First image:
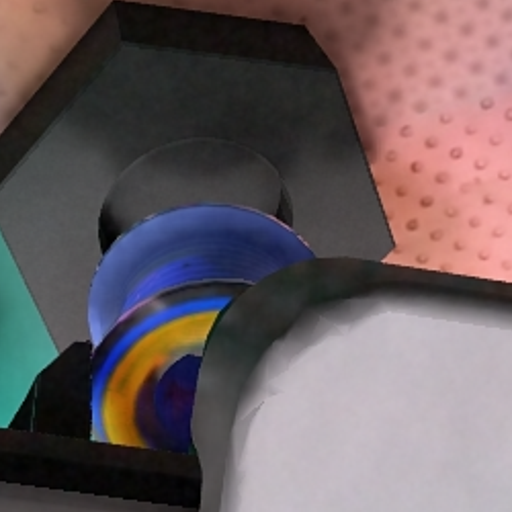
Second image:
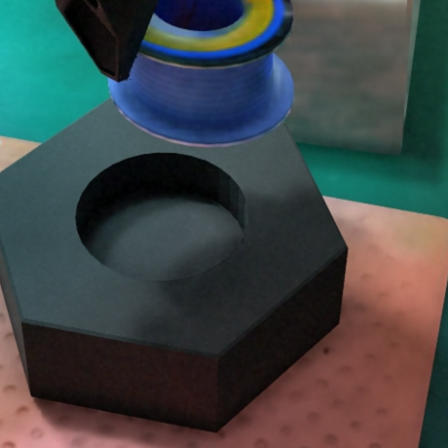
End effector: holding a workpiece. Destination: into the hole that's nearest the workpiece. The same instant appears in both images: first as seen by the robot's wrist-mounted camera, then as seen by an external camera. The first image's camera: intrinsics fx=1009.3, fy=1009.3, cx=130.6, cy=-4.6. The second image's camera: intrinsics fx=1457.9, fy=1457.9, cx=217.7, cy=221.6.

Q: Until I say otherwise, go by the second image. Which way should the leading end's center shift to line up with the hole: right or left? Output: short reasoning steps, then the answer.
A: Leading end at (201, 87), hole at (162, 213)
Gap along the axis ≈ 43.8 mm
Pushed straight in, it lands at (200, 218)
Its miss has a component of 38.1 px right
Scale that way ≈ 3.98 px/mm
Offset = 38.1 / 3.98 = 9.6 mm
=> left
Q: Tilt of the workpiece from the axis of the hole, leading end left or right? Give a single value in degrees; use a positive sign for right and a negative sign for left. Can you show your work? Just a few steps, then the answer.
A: Leading end at (201, 87)
20 mm back along its center line: (208, 14)
If it were straight, that would be at (202, 18)
The difference has a component of 7.0 px right
At about 4.56 px/mm, that's 7.0 / 4.56 = 1.5 mm
Its tail end leans asin(1.5 / 20) = 4° that way, so its leading end points left
=> -4
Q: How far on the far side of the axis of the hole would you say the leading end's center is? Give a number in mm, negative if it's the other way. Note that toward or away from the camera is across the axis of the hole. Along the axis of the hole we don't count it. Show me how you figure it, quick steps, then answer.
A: The second image: leading end at (201, 87), hole at (162, 213)
The first image: leading end at (208, 307), hole at (196, 225)
Let g be the gap along the axis, d the offset away from the second image's camera, and s the offset to the right in the second image
s ≈ 9.6 mm
In the second image it looks 28.8 mm out along the axis: 0.69 g + 0.73 d - 0.01 s = 28.8
In the first image it looks -1.8 mm across the axis (right is positive): -0.94 d - 0.34 s = -1.8
Solving: g = 43.5 mm, d = -1.6 mm
=> -1.6
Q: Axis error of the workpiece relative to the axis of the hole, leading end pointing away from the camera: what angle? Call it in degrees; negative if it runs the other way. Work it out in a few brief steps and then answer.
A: If it were straight, the workpiece would be seen about 48° from end-on
It's seen about 54° from end-on
Its tail end leans 54 - 48 = 6° farther from the camera, so its leading end points closer to the camera
=> -6
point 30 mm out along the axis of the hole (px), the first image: (217, 304)
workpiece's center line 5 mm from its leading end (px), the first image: (209, 324)
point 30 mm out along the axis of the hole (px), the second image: (160, 126)
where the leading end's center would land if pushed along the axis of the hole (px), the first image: (179, 191)
